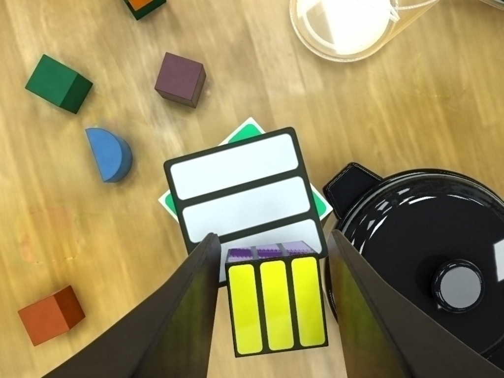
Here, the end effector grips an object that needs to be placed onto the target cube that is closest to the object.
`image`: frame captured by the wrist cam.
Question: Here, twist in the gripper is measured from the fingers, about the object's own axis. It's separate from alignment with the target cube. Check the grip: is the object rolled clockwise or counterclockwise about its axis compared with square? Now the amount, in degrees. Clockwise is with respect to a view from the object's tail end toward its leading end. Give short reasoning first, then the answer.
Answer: Across its leading end, its midline runs from [231, 286] to [307, 277]
Square in the fingers, that would run from [231, 283] to [307, 280]
So it's rolled about 5° counterclockwise
Answer: Counterclockwise, 5 degrees
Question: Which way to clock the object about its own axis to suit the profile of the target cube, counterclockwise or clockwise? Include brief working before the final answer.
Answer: Across its leading end, its midline runs from [231, 286] to [307, 277]
Matched to the target cube, that would run from [233, 292] to [306, 271]
So it's rolled about 9° clockwise
Answer: Counterclockwise
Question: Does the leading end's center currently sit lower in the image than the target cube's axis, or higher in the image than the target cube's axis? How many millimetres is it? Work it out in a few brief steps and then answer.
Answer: Leading end at [269, 282], target cube at [246, 209]
Gap along the axis ≈ 8.8 mm
Pushed straight on, it lands at [268, 276]
Its miss has a component of 67.1 px toward the bottom of the picture
Scale that way ≈ 2.5 px/mm
Offset = 67.1 / 2.5 = 26.8 mm
Answer: Lower, 26.8 mm
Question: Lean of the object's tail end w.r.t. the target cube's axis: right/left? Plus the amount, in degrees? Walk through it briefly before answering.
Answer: Leading end at [269, 282]
20 mm back along its center line: [274, 297]
If it were straight, that would be at [274, 297]
The difference has a component of 0.0 px left
At about 3.08 px/mm, that's 0.0 / 3.08 = 0.0 mm
Its tail end leans asin(0.0 / 20) = 0° that way
Answer: 0 degrees
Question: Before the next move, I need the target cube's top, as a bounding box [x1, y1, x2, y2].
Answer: [161, 125, 330, 294]
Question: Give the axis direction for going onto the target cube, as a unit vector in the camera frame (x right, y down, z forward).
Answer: [-0.03, 0.00, 1.00]
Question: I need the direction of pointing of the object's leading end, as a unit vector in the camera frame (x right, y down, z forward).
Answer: [-0.03, 0.00, 1.00]
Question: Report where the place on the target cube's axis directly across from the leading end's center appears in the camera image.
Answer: [247, 210]
